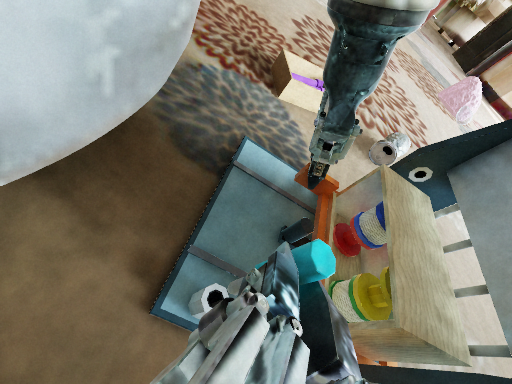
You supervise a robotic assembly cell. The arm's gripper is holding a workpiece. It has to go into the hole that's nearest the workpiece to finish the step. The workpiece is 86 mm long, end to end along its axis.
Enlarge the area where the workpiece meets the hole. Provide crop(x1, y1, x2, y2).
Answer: crop(200, 260, 300, 360)
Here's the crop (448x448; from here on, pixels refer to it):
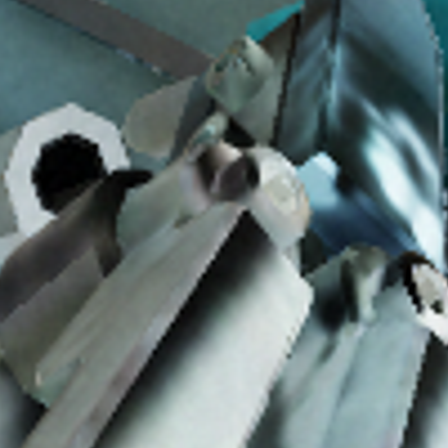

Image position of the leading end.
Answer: (136, 131)

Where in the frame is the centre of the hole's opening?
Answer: (70, 175)

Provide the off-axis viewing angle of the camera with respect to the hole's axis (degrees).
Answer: 20.9°

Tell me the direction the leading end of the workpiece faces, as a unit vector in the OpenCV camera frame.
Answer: [-0.57, 0.45, 0.68]

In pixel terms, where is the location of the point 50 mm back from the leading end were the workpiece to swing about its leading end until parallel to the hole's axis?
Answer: (295, 62)

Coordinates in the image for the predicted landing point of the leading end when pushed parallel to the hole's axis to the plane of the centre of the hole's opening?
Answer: (82, 155)

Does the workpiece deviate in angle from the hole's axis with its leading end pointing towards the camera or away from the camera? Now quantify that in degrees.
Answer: towards, 6.7°

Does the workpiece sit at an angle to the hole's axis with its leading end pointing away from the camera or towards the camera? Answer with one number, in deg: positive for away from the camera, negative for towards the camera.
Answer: -6.7

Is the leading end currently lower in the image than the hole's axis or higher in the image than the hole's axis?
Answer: higher

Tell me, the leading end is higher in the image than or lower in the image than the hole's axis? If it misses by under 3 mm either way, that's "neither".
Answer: neither

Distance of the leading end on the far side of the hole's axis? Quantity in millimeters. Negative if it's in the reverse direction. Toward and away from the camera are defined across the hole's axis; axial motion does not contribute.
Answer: +3

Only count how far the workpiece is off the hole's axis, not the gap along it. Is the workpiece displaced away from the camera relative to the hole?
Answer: Yes
